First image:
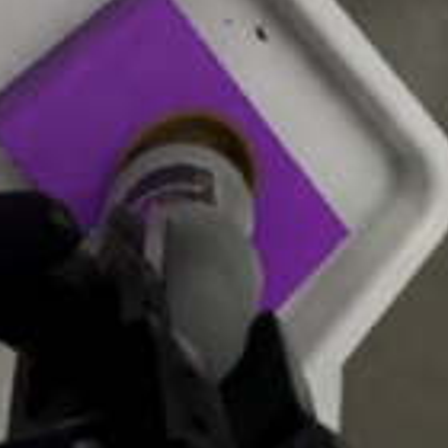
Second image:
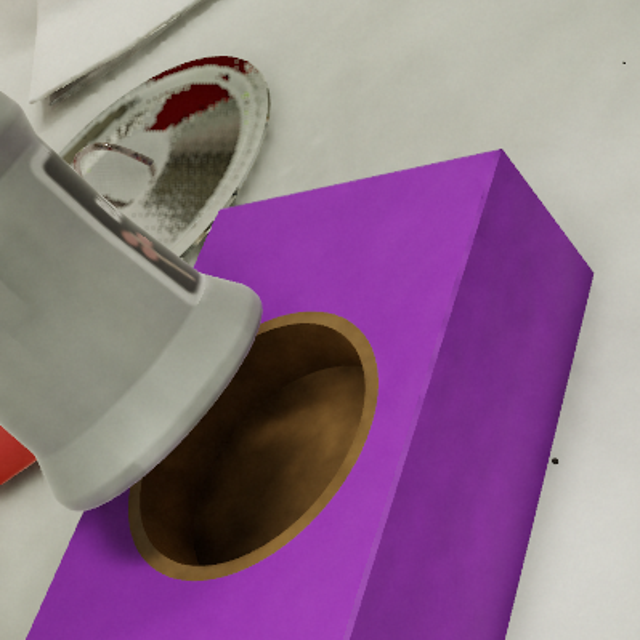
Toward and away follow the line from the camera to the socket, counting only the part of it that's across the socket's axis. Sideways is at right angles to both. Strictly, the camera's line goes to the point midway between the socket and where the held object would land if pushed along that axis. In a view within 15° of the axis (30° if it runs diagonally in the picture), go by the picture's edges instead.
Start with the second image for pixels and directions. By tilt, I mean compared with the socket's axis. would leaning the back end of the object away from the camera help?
no
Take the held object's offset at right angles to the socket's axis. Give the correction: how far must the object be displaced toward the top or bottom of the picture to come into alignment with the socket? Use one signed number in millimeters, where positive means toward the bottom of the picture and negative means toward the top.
-3 mm
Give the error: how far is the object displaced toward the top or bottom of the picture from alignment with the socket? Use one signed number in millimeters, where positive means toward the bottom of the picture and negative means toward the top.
+3 mm
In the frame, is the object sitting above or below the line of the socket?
Below
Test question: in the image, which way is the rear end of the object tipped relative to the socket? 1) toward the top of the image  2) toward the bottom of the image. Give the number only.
1
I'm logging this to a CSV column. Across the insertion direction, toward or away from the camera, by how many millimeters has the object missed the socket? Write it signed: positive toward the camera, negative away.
-7
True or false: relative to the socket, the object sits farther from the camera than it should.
True
